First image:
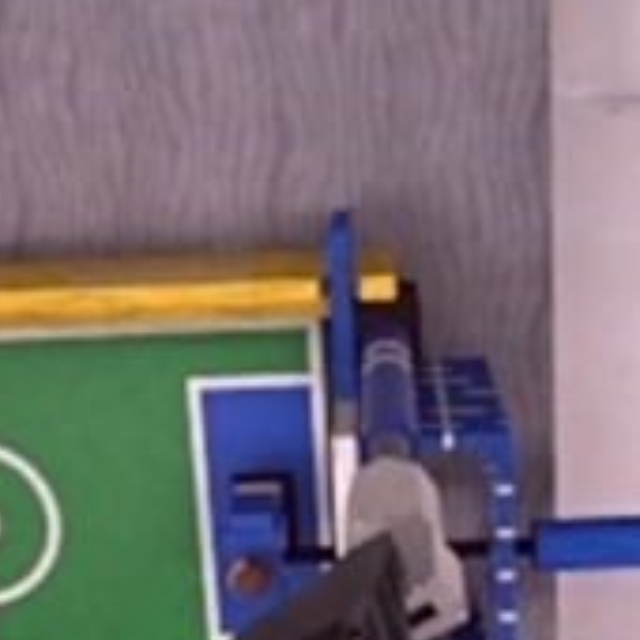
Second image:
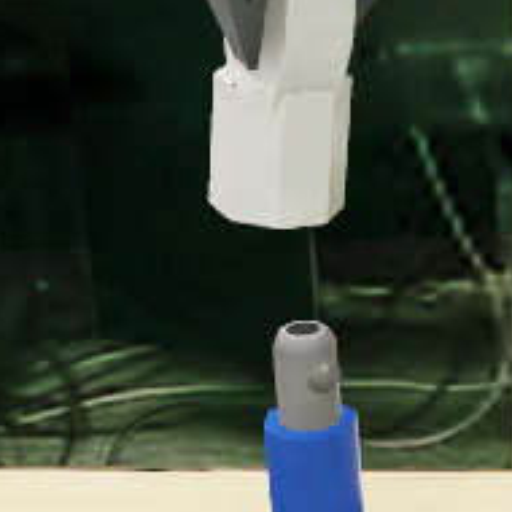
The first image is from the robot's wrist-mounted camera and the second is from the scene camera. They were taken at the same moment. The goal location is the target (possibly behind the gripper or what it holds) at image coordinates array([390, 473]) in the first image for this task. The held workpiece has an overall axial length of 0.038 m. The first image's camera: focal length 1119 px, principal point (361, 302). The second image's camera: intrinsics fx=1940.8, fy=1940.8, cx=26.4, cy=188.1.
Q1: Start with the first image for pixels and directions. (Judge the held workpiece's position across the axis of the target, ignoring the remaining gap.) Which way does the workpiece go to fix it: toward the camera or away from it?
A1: Away from the camera, 2.2 mm.
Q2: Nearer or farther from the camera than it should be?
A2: nearer
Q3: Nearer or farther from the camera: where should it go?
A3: farther
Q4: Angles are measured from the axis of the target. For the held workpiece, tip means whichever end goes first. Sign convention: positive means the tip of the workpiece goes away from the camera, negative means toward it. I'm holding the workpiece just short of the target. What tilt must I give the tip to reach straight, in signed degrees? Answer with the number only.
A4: 7
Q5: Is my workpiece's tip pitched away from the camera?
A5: No.
